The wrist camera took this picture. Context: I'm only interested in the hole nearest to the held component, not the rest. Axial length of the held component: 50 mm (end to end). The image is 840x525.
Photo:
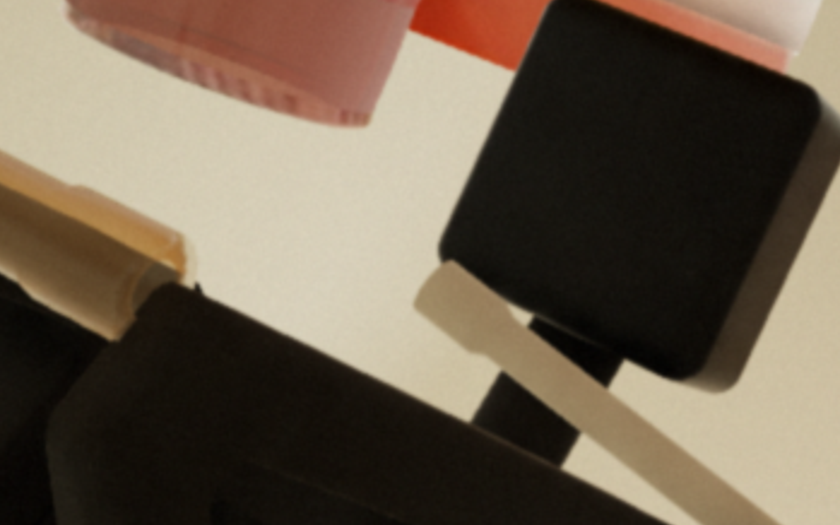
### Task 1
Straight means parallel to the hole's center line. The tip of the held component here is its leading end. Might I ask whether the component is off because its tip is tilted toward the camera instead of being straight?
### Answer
Yes
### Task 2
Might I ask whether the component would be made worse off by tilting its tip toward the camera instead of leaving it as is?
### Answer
Yes
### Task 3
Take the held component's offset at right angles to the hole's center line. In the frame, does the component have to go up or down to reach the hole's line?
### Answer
It has to go down in the frame.
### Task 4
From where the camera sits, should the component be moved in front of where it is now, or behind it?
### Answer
behind
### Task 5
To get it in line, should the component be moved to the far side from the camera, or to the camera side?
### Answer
To the far side from the camera, 2 mm.
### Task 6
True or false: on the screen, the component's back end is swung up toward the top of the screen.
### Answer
False
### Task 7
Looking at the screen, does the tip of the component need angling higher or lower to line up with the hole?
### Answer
Lower
